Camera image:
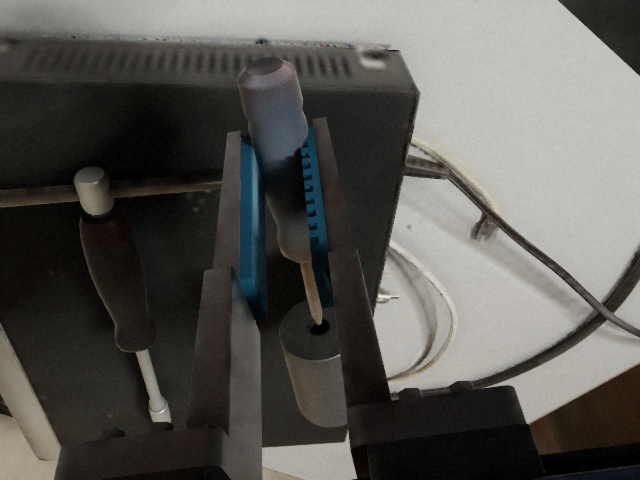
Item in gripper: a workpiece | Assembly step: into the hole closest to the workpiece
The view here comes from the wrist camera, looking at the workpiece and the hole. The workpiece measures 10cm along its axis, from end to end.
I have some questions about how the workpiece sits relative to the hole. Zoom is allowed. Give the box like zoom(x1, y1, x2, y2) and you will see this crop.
zoom(260, 270, 360, 370)
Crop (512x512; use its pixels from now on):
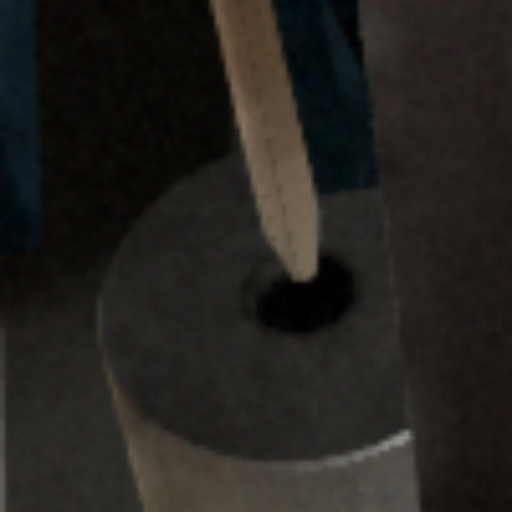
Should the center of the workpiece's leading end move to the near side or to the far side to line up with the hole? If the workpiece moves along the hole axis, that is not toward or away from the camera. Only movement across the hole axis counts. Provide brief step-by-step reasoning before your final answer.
Leading end at [303, 274], hole at [301, 291]
Gap along the axis ≈ 4.7 mm
Pushed straight in, it lands at [311, 315]
Its miss has a component of 25.1 px to the near side
Scale that way ≈ 10.96 px/mm
Offset = 25.1 / 10.96 = 2.3 mm
Final answer: Far side
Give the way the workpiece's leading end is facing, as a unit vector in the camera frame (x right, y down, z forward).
[0.13, 0.71, 0.69]
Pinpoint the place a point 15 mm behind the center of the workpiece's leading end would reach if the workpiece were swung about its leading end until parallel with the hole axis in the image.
[276, 132]
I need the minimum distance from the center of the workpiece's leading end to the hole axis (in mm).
2.3
